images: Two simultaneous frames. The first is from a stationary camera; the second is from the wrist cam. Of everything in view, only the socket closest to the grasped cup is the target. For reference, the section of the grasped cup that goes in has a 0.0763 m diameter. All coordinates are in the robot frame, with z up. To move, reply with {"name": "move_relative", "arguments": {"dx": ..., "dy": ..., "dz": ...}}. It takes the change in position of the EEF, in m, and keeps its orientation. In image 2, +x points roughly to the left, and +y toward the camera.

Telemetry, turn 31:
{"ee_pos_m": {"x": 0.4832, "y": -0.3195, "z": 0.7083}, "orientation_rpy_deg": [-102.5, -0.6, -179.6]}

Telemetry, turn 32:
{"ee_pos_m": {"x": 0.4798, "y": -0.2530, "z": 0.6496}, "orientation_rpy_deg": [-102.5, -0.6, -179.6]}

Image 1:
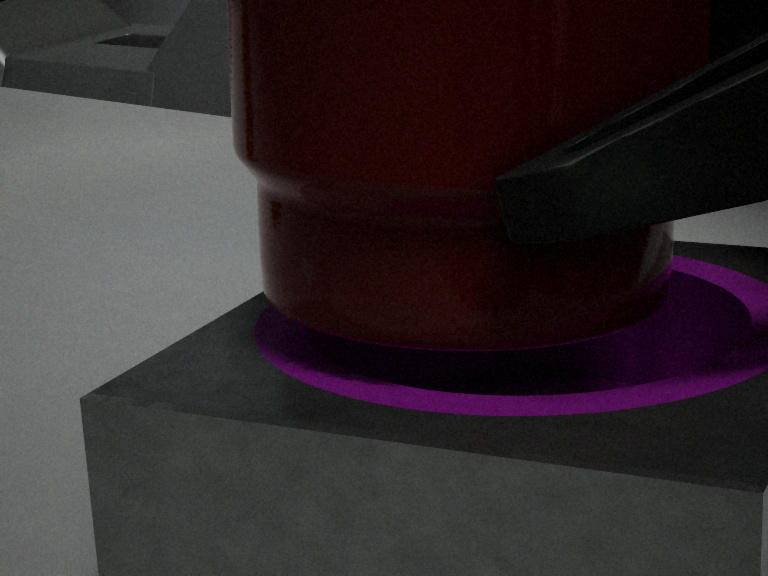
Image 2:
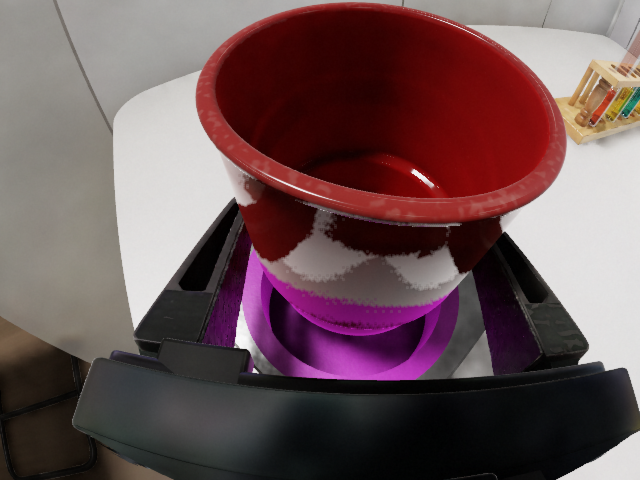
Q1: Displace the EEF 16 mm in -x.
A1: {"name": "move_relative", "arguments": {"dx": -0.0160, "dy": 0.0000, "dz": 0.0000}}

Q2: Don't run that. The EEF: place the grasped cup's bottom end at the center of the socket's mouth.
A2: {"name": "move_relative", "arguments": {"dx": 0.0010, "dy": 0.0104, "dz": -0.0057}}

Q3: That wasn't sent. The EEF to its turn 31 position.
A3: {"name": "move_relative", "arguments": {"dx": 0.0034, "dy": -0.0665, "dz": 0.0587}}
